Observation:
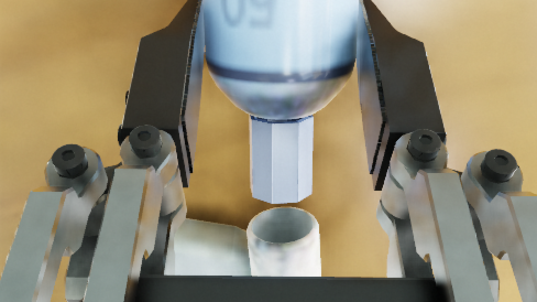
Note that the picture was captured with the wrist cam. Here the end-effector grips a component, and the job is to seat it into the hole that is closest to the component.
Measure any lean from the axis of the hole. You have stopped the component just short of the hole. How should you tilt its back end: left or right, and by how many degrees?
Left, 4°
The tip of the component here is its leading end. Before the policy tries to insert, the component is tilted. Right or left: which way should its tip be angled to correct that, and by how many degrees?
Right, 4 degrees
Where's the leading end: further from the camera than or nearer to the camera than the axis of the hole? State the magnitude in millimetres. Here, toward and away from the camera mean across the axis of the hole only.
Nearer, 10 mm
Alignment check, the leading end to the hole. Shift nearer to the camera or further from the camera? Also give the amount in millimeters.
Further, 10 mm
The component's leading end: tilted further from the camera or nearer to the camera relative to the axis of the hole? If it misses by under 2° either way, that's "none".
Nearer
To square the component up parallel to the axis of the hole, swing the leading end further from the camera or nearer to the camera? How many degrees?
Further, 7°
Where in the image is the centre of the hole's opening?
(282, 224)
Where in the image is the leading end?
(280, 190)
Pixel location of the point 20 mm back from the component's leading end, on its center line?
(280, 122)
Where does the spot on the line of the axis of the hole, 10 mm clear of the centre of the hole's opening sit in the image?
(280, 197)
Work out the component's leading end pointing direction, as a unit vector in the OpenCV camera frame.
[0.00, 0.94, 0.33]
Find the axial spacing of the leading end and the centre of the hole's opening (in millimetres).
18 mm
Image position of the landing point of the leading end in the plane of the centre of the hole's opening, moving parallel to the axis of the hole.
(284, 243)
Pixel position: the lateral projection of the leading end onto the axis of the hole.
(278, 173)
